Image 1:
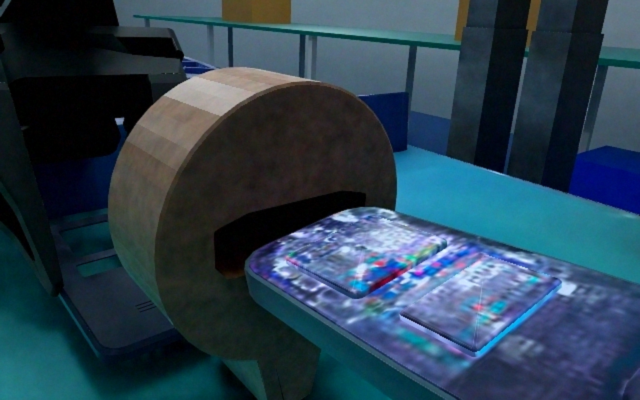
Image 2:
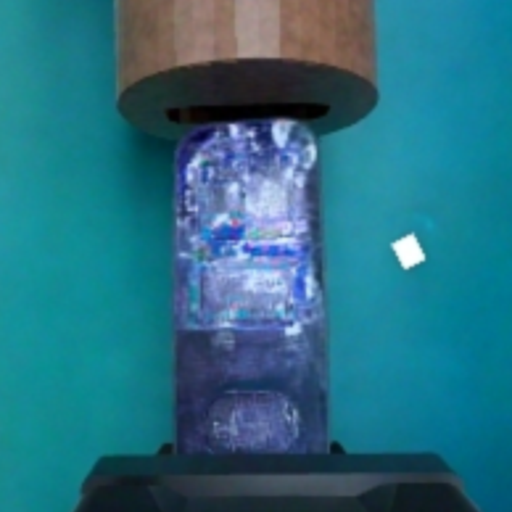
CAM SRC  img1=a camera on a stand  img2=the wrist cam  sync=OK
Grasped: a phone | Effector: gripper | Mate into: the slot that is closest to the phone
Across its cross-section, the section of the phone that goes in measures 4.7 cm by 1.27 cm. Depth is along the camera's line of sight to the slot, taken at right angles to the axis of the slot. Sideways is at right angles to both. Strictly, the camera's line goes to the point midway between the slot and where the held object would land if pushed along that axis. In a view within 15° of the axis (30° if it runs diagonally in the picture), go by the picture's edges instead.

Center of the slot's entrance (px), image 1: [297, 230]
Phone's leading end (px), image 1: [303, 241]
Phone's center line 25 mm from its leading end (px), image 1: [365, 269]
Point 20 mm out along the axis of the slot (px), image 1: [345, 257]
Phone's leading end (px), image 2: [246, 124]
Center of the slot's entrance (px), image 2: [247, 113]
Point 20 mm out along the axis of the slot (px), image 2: [248, 175]
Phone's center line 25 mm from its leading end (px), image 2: [247, 199]
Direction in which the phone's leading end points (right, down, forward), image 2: [-0.01, -0.99, 0.14]
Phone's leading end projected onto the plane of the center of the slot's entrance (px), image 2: [246, 115]
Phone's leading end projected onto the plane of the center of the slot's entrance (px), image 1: [296, 238]
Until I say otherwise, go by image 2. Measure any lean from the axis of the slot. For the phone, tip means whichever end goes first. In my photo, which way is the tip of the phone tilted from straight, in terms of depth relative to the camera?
Away from the camera
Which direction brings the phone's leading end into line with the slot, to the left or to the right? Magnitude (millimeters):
0.3 mm right
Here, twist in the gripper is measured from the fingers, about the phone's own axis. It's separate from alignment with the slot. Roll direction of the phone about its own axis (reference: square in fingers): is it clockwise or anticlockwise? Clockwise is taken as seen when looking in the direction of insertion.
Anticlockwise
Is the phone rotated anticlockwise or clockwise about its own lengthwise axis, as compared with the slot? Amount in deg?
8 degrees anticlockwise
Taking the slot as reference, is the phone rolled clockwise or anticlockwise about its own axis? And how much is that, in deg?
8 degrees anticlockwise
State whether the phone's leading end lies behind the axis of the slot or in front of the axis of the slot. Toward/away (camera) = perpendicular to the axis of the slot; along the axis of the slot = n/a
Behind
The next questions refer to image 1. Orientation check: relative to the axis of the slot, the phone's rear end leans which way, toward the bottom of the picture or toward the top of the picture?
Up
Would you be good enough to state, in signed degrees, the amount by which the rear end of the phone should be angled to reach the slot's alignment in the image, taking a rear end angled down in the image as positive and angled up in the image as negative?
+4°
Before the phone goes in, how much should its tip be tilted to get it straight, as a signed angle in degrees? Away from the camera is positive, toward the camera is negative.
-4°
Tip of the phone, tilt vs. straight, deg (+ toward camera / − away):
-4°
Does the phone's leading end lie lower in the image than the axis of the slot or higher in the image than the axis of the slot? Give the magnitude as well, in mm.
2.0 mm lower
